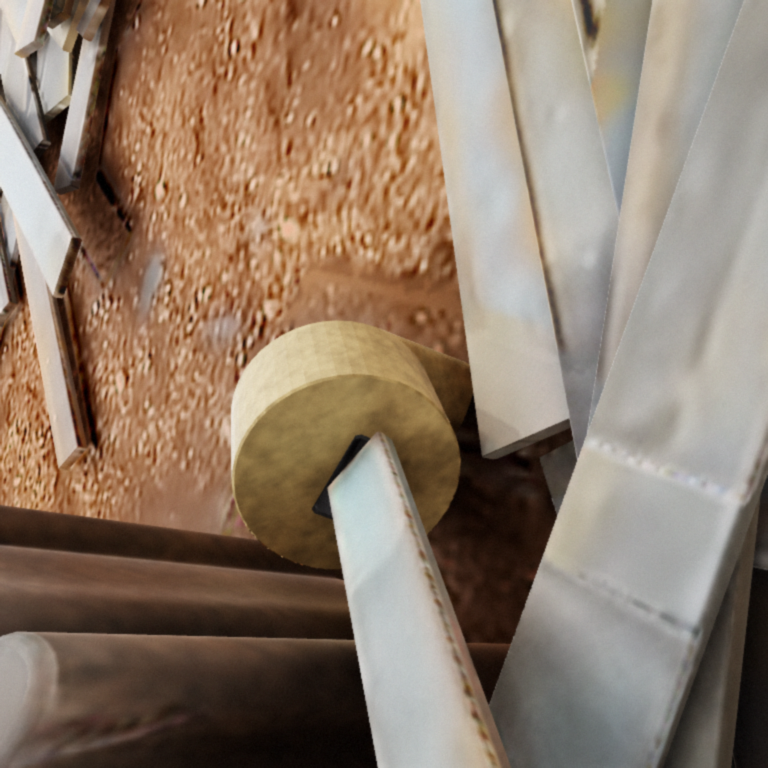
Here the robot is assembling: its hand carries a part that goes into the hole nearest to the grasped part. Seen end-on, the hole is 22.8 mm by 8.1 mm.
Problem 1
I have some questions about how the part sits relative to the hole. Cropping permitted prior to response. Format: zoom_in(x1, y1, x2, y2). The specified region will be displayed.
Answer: zoom_in(240, 350, 590, 700)
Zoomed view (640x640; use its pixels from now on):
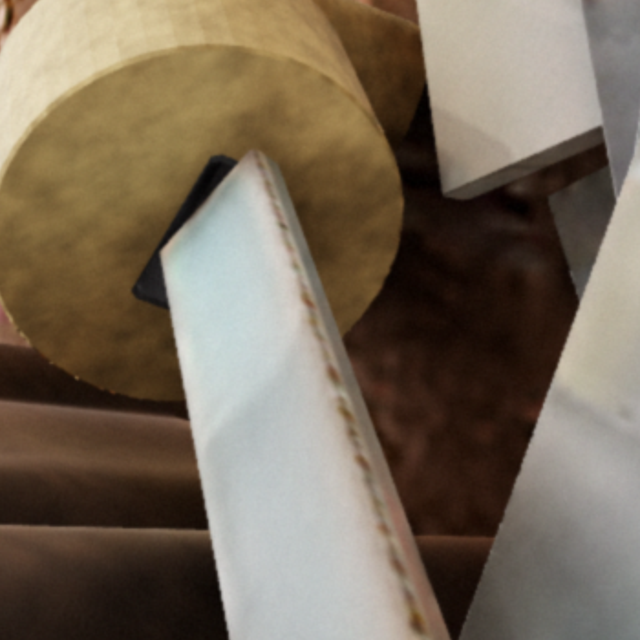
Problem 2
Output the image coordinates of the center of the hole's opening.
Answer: (198, 235)
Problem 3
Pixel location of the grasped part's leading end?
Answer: (219, 211)
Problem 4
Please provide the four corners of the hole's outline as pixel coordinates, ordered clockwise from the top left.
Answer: (212, 158), (265, 179), (185, 309), (133, 290)
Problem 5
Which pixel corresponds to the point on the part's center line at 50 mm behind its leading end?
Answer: (278, 434)
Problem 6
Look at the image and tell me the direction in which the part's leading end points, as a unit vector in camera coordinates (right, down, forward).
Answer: [-0.15, -0.37, 0.92]
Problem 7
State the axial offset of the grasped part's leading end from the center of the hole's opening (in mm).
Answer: 4 mm
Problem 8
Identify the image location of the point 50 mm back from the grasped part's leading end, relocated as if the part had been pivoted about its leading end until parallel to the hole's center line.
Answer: (285, 467)
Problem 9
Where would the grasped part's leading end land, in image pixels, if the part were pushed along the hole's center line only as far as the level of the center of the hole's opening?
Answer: (214, 194)
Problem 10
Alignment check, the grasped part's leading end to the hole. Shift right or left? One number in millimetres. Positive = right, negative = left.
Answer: -3
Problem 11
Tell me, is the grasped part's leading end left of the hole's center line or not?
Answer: no
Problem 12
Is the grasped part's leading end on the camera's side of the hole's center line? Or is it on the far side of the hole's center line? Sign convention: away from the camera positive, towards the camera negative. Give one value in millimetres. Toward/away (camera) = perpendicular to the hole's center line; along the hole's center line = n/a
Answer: -6
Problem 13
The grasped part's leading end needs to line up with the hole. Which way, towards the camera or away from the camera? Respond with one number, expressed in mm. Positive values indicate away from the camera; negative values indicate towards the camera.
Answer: 6
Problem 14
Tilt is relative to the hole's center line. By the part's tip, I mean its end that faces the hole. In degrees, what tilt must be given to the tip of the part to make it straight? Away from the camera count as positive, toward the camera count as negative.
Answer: -5°
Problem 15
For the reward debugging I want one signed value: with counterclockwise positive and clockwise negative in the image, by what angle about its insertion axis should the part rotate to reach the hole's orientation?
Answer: 12°
